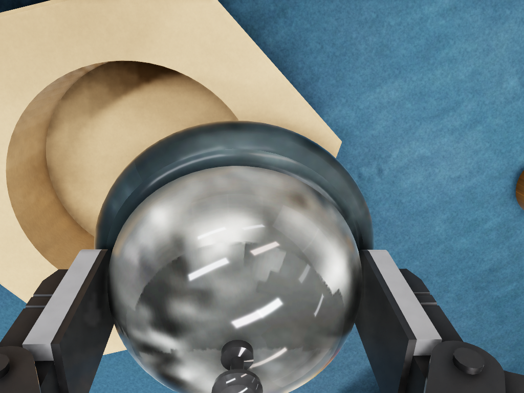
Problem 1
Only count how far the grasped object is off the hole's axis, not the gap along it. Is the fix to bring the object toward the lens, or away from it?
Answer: Toward the lens, 2.4 mm.
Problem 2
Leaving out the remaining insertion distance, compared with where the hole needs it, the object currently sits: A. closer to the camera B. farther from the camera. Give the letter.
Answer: B
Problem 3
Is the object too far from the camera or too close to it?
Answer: Too far from the camera, by 2.4 mm.
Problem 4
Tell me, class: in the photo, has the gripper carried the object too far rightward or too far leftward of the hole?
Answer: It has carried it too far rightward.
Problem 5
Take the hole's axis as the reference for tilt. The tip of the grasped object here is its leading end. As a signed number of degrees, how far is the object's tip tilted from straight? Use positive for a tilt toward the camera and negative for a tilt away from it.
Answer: +4°
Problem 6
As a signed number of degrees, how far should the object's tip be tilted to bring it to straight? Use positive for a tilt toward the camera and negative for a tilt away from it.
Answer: -4°
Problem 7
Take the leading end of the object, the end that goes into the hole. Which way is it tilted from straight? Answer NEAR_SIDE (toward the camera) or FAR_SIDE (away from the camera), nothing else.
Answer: NEAR_SIDE
